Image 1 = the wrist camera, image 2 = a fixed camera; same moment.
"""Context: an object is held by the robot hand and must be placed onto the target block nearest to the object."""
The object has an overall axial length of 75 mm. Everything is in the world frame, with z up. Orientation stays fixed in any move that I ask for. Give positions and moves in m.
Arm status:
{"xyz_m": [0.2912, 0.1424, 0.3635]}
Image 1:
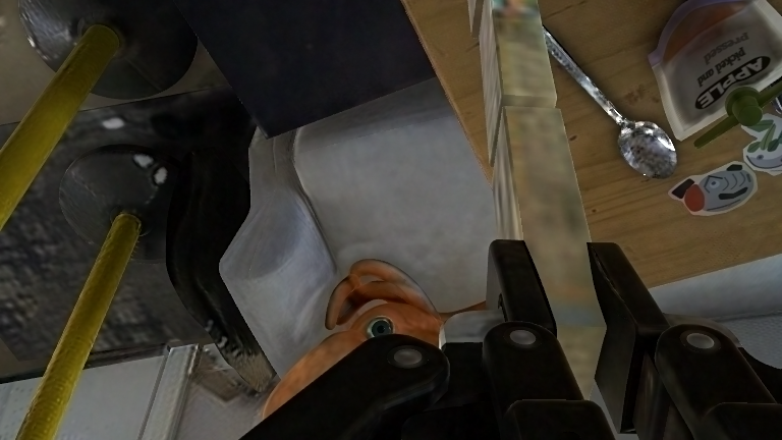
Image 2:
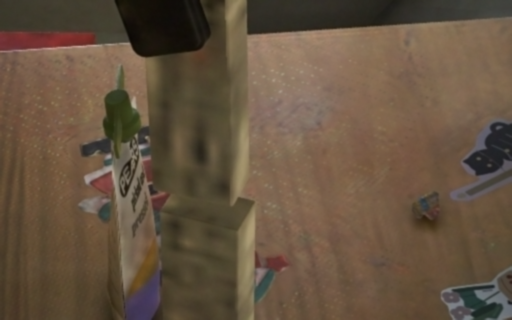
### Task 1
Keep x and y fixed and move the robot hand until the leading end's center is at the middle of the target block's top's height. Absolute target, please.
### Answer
[0.2912, 0.1424, 0.3555]
